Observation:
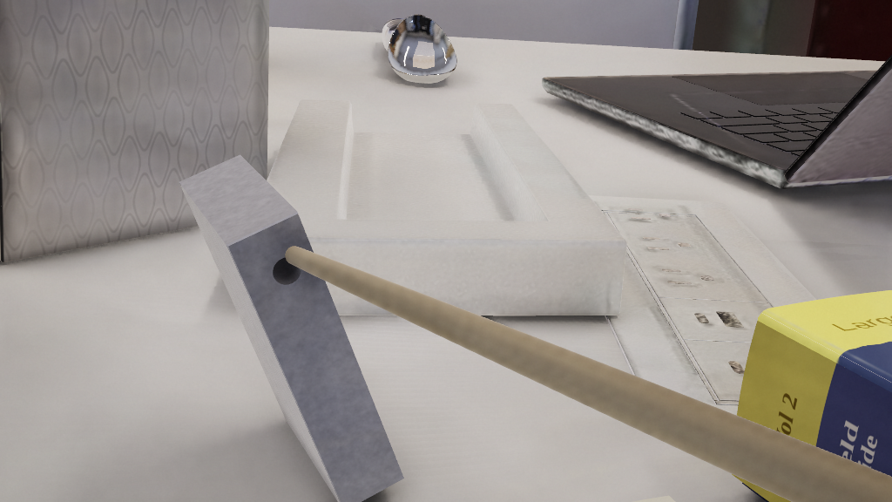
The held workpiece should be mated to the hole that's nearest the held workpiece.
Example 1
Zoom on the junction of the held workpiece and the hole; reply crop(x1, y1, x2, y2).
crop(240, 180, 400, 340)
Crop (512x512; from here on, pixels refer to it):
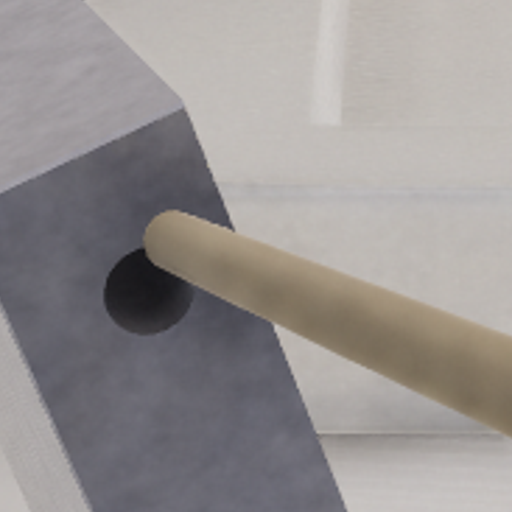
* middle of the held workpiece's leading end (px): x=170, y=239
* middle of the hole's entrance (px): x=149, y=290
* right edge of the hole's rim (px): x=195, y=283
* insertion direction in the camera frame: [-0.41, -0.32, 0.85]
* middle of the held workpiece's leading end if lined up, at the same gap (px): x=163, y=306
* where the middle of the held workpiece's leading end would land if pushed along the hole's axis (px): x=156, y=224
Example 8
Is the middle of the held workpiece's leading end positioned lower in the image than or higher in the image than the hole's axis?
higher
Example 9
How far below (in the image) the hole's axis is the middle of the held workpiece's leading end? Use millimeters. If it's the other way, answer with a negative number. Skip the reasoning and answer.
-4.4
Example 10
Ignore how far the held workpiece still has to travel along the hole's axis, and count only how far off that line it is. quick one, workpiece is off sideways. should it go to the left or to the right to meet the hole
to the left
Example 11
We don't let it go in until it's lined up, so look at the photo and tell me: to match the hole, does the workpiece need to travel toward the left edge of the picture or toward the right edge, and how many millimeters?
Toward the left edge, 0.7 mm
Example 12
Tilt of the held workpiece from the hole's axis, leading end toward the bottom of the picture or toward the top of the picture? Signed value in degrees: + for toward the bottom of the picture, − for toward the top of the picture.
10.5
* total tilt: 11.0 degrees
